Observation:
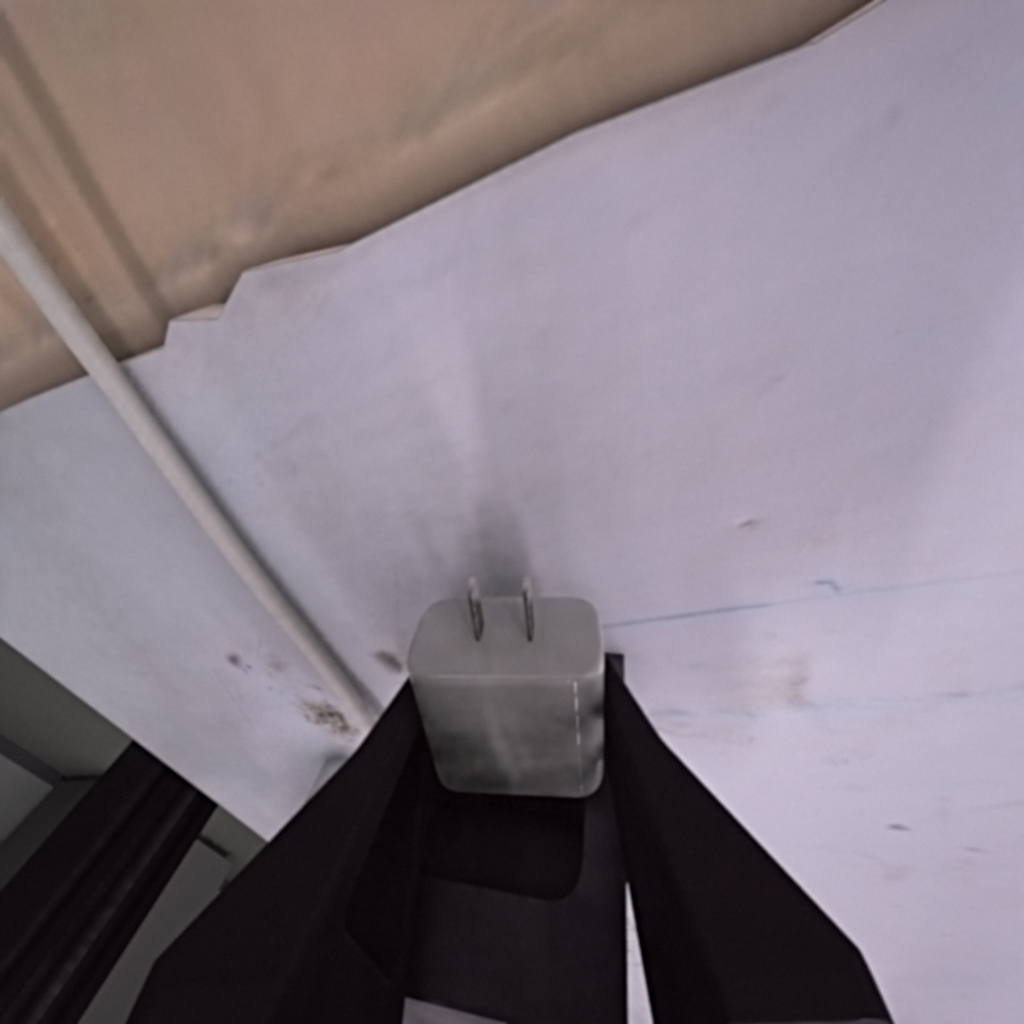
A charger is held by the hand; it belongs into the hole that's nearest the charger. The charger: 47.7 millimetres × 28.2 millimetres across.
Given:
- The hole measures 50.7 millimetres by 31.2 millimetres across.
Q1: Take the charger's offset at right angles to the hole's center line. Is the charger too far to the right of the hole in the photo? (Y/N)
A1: Y
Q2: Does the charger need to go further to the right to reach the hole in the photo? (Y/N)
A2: N
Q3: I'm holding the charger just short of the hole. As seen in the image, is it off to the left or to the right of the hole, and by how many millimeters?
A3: To the right, 11.6 mm
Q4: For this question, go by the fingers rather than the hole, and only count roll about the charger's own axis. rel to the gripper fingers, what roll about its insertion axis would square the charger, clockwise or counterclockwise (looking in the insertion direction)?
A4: counterclockwise
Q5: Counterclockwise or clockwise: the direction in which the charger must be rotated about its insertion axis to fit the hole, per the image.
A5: clockwise
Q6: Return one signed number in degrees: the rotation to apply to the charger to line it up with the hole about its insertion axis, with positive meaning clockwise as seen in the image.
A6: 6
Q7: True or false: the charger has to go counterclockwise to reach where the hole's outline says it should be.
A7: False.
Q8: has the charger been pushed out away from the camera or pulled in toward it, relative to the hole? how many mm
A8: pushed out away from the camera, 15.0 mm
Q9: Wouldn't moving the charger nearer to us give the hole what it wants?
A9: Yes
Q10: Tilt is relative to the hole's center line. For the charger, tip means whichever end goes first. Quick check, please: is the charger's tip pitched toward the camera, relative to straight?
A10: Yes
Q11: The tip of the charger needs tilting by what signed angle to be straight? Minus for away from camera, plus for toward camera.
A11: -4°
